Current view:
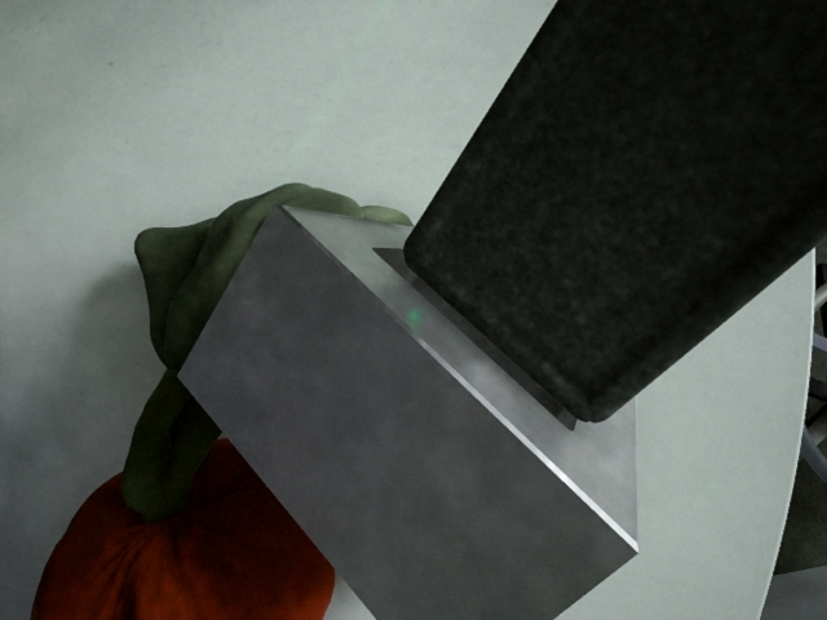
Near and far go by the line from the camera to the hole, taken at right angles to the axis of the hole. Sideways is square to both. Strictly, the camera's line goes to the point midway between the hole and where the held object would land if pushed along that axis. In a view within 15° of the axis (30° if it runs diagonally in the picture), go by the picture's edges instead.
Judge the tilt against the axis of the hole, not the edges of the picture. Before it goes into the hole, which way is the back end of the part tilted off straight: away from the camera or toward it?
The back end is tilted 10° toward the camera.
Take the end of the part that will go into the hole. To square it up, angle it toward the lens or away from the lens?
Toward the lens
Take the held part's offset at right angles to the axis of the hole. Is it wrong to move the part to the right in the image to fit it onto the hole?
Yes
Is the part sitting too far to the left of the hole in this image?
No
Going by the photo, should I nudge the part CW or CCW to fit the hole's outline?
Nudge it 2° CW.
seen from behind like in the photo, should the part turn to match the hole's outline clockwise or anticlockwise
clockwise
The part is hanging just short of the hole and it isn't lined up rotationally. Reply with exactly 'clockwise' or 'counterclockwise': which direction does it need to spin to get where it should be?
clockwise
